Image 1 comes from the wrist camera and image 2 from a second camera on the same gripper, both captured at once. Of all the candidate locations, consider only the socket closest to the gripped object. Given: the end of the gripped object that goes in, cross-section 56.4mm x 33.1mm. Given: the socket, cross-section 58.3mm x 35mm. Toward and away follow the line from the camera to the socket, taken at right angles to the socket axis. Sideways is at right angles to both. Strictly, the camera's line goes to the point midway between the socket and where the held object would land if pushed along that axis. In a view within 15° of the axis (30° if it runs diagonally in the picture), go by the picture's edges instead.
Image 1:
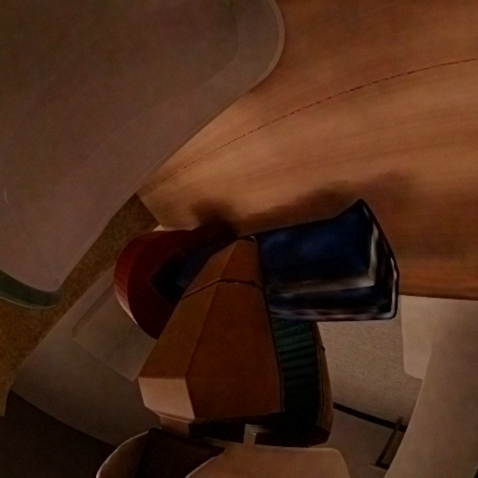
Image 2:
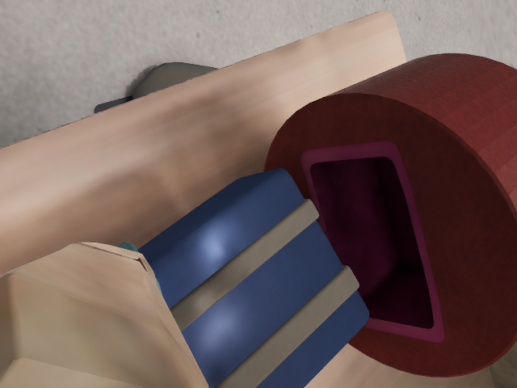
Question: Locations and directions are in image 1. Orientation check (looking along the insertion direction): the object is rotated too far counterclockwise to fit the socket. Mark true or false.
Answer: True

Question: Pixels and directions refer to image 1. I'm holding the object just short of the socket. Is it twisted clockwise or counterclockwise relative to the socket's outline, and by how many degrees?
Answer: Counterclockwise, 9 degrees.

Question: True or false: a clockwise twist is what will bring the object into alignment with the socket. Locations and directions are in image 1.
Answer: True

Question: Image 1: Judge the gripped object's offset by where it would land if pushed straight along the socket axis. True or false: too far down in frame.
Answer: False

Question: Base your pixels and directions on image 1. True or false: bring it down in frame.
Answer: True

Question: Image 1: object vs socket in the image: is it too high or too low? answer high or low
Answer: high

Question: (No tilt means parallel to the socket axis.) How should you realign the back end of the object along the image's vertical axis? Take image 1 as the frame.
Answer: Tilt it down

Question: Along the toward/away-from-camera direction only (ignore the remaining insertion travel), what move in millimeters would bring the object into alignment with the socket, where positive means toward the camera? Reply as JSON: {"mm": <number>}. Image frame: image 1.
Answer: {"mm": 12}

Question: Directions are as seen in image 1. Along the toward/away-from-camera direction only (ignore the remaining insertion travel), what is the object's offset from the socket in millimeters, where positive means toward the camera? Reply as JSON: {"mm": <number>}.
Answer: {"mm": -12}

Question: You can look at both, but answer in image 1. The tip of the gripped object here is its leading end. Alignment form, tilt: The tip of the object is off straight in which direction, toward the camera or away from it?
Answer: The tip is off straight by 6° away from the camera.

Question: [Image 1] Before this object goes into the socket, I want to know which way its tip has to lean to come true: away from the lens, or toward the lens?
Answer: Toward the lens
